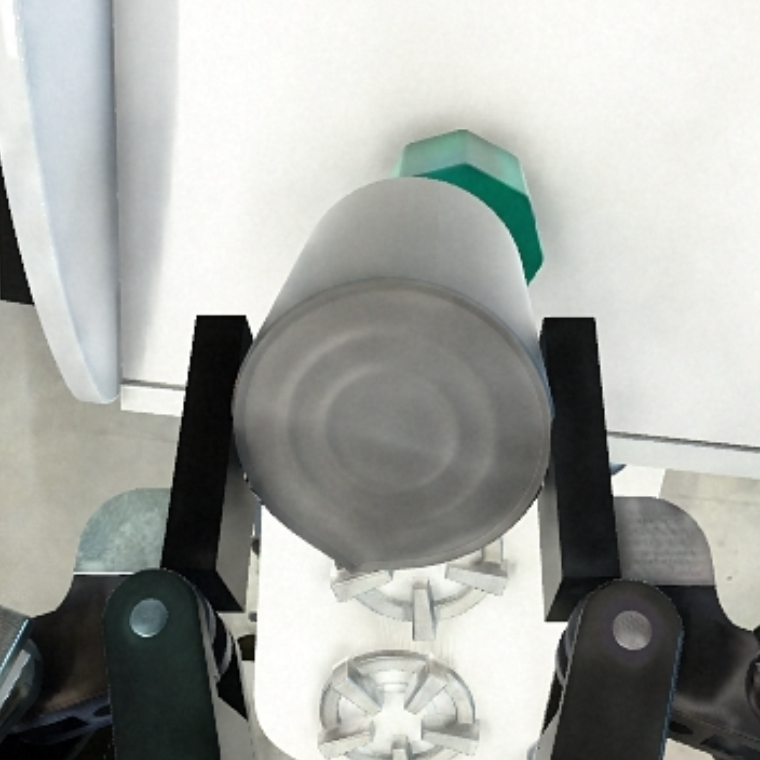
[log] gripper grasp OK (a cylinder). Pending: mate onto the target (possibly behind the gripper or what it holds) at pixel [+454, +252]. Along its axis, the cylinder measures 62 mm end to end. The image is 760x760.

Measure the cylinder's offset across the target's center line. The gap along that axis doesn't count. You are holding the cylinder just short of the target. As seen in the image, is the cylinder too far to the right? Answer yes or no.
No
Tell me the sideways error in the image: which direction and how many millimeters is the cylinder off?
Left, 8.9 mm
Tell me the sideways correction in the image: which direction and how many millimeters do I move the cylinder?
Right, 8.9 mm
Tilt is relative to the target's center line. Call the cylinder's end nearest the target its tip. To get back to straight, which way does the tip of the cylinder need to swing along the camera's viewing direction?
Toward the camera
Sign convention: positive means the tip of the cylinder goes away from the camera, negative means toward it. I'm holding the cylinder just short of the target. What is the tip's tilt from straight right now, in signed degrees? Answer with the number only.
2
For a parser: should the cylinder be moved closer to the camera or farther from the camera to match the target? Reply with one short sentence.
It should be moved farther from the camera.
